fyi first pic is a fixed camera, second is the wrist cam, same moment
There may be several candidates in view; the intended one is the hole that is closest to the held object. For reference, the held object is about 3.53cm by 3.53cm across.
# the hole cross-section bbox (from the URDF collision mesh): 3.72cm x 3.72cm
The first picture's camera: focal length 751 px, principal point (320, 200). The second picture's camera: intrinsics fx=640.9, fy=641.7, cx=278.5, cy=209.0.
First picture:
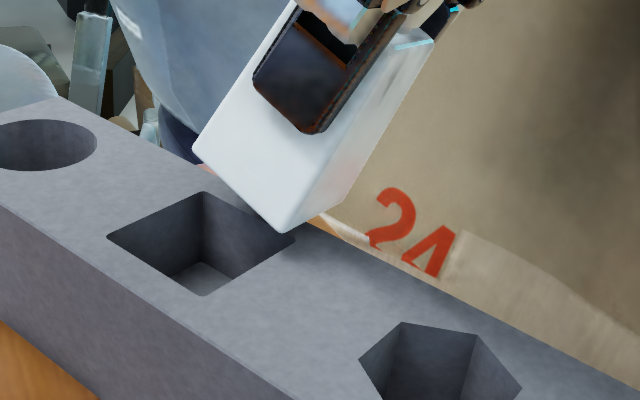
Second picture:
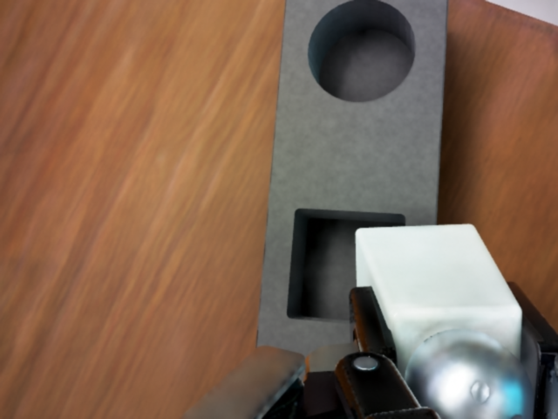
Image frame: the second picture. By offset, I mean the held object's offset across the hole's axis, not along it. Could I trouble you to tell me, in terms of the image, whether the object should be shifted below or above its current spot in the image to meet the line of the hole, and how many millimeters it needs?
Above, 5.1 mm

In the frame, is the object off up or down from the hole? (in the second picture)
down

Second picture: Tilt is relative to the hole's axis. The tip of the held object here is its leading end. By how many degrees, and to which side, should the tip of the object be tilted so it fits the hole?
9° to the right

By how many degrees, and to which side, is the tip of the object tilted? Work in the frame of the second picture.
9° to the left

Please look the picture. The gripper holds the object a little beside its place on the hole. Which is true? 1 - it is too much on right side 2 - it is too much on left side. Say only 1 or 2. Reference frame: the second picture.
1

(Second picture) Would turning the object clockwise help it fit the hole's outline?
Yes.

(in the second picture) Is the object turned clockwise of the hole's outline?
No.

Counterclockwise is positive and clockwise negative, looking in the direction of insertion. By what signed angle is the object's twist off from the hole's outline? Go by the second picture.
+5°

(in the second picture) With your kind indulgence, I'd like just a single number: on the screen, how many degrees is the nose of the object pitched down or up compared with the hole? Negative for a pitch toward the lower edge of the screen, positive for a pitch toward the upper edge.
+22°

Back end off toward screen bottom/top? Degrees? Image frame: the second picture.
Toward screen bottom, 22°
